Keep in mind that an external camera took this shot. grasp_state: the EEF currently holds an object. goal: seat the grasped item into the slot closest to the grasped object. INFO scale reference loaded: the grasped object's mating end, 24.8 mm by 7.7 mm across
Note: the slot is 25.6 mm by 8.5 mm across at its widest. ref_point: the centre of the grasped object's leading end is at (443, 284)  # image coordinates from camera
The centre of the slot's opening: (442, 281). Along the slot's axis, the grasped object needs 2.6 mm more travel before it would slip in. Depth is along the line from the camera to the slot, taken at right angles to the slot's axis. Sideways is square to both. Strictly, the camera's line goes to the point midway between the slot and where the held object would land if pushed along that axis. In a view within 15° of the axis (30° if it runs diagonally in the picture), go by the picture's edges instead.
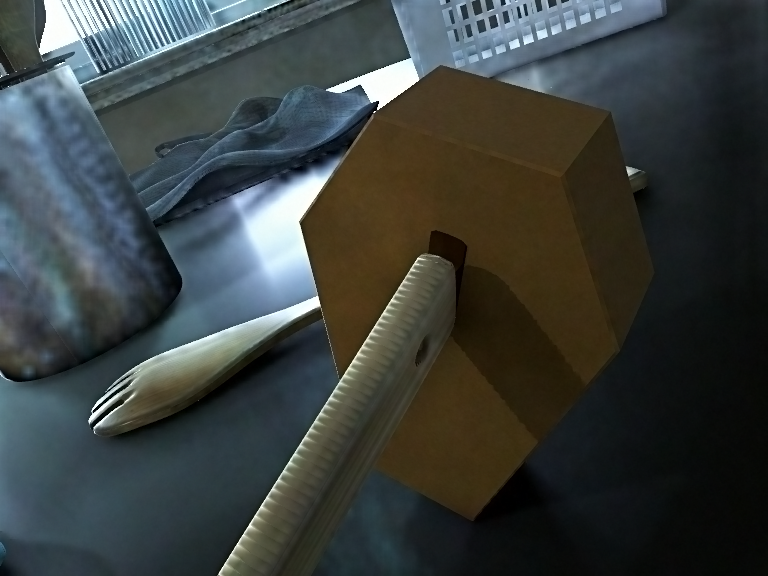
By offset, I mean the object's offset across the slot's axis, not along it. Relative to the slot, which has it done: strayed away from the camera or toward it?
toward
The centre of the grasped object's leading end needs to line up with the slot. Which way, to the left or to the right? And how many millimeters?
left, 0.5 mm
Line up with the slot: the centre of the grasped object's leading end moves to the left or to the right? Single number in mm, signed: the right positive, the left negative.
-0.5
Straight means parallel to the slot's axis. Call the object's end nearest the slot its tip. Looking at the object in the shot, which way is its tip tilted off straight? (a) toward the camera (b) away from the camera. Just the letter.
a
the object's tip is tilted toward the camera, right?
yes
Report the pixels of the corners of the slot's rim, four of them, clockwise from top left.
(431, 227), (468, 241), (453, 330), (420, 316)
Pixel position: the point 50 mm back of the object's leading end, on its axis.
(314, 485)
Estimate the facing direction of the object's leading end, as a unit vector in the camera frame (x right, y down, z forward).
[0.50, -0.72, 0.48]
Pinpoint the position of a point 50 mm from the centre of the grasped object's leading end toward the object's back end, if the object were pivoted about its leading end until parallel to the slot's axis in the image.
(306, 450)
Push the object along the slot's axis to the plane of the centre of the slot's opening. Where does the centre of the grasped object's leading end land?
(448, 278)
